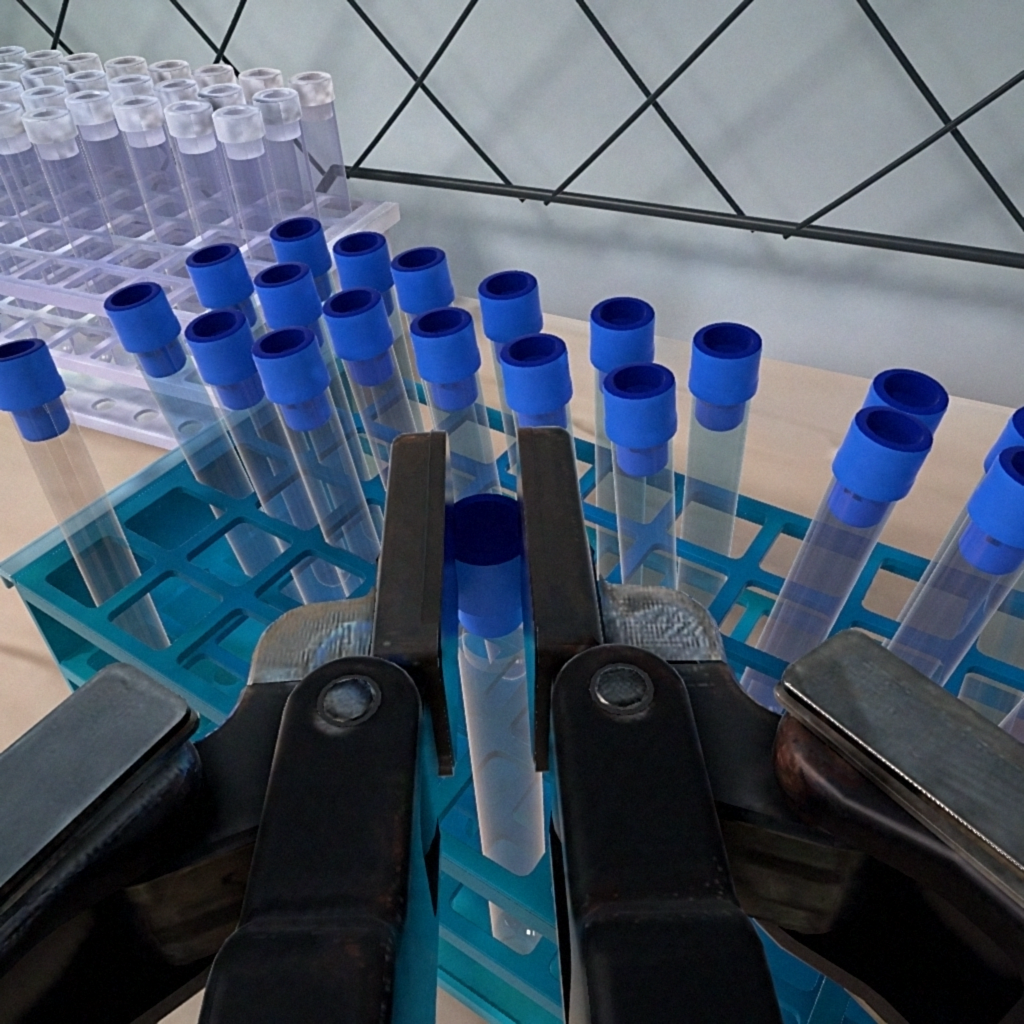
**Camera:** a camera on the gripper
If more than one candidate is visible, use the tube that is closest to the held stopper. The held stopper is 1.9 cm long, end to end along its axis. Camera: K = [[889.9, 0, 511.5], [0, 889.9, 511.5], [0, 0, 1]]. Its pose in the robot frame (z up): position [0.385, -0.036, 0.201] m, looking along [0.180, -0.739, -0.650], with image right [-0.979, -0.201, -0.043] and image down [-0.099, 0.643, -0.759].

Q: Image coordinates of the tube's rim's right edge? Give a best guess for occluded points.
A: (530, 630)
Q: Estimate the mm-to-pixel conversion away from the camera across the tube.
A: 5.2
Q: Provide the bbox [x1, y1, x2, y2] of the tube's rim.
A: [462, 608, 530, 659]
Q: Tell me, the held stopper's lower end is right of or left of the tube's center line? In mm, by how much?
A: left, 0.3 mm
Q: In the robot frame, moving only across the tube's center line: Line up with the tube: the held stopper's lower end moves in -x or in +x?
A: -x
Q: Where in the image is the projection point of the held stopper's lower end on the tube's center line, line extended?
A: (495, 627)
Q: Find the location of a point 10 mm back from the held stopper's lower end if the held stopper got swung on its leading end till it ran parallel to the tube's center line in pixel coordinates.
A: (488, 565)
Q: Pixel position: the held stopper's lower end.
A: (492, 614)
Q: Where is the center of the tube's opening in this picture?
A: (496, 633)
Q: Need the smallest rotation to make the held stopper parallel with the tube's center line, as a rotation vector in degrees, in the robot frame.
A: [6, 2, 0]
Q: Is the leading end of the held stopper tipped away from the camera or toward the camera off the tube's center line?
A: away
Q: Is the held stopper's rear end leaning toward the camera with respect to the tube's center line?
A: yes
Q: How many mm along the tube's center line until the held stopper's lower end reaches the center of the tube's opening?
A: 1.2 mm
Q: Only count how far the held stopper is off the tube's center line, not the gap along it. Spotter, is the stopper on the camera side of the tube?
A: No
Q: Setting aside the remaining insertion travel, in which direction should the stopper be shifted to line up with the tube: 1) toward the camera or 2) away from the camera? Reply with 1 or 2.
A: 1
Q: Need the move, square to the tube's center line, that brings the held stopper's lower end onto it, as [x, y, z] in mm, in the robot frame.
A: [-1.1, 2.5, 0.0]
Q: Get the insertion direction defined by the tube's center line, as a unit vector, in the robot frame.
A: [0.00, 0.00, -1.00]
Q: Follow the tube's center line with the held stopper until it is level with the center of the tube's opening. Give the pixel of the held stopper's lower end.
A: (492, 619)
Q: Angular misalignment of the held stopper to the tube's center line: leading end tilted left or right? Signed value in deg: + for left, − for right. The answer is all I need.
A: 0
